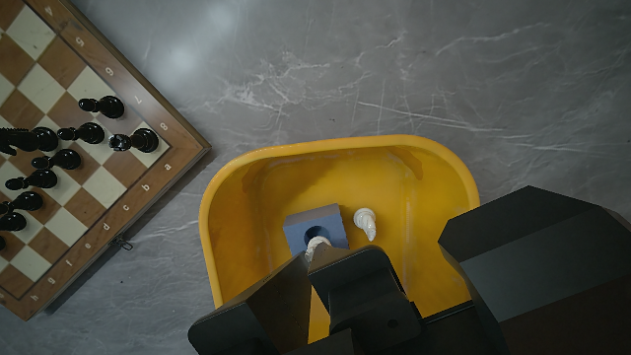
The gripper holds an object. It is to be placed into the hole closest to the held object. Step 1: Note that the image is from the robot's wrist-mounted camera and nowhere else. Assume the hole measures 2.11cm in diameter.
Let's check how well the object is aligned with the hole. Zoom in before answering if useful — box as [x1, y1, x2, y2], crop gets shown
[270, 200, 370, 300]
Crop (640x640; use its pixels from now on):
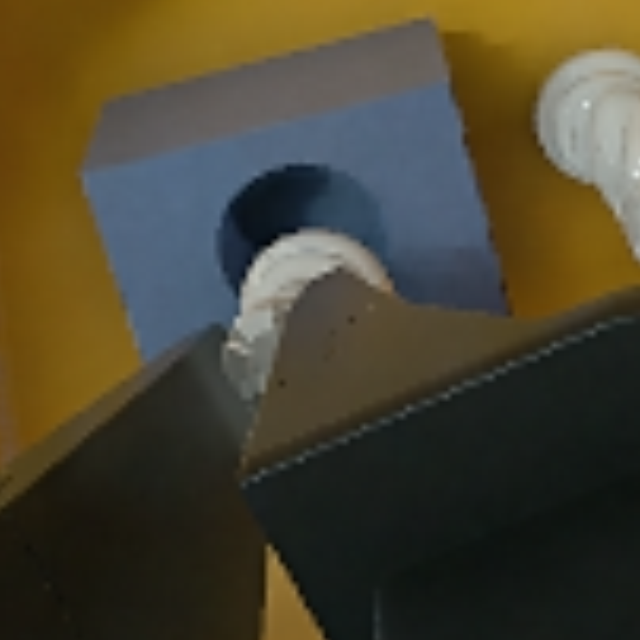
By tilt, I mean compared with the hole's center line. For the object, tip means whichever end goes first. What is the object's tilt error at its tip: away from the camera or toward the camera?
The tip is off by 19° away from the camera.
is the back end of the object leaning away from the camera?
no
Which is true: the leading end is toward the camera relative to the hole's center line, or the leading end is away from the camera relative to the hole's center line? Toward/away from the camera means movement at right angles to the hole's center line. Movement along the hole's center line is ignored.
Away
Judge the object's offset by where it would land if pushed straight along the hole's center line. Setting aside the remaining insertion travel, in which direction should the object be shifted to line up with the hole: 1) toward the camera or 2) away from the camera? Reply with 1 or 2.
1
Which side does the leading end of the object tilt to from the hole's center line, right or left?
Right
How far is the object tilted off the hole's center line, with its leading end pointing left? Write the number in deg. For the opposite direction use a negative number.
-10
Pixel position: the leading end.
(320,308)
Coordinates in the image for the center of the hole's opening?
(303,245)
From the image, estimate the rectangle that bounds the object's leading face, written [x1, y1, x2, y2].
[244, 228, 397, 388]
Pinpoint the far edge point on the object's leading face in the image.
(317,388)
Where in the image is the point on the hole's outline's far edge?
(305,324)
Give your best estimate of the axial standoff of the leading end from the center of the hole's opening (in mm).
4.8
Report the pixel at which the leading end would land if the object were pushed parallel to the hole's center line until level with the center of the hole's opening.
(319,288)
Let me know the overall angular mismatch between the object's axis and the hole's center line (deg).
21
